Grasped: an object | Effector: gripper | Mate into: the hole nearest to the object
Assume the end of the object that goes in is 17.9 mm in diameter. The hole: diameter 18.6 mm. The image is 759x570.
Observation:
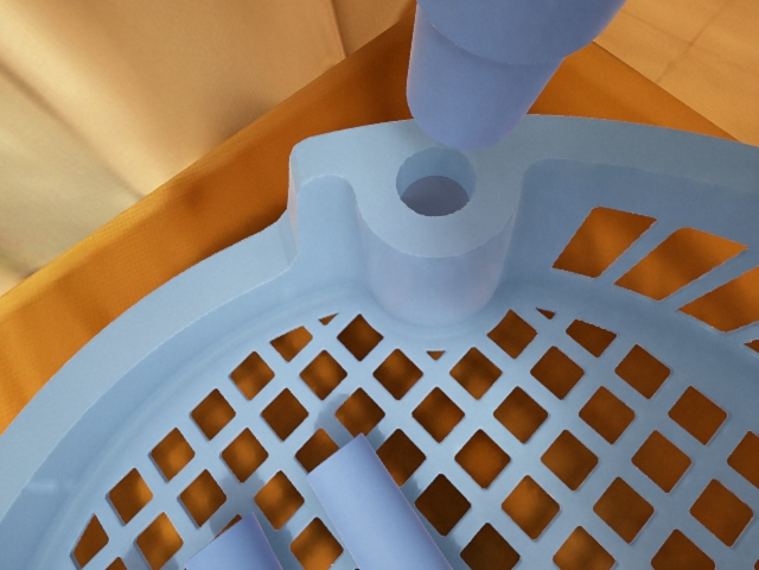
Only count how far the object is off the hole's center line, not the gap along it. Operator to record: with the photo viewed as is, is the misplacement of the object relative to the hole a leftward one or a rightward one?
Rightward
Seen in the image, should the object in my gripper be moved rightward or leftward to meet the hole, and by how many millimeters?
Leftward, 3.9 mm
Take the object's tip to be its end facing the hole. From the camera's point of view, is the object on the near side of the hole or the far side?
The near side.
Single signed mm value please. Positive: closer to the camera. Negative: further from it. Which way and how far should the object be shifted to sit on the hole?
-5.2
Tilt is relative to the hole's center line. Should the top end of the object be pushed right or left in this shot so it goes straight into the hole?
Left.
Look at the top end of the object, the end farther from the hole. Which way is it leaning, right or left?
Right
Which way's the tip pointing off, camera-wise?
Away from the camera.
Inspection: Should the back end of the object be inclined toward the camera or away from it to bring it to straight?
The back end should be inclined 9° away from the camera.
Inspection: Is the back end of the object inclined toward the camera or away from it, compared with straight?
The back end is inclined 9° toward the camera.
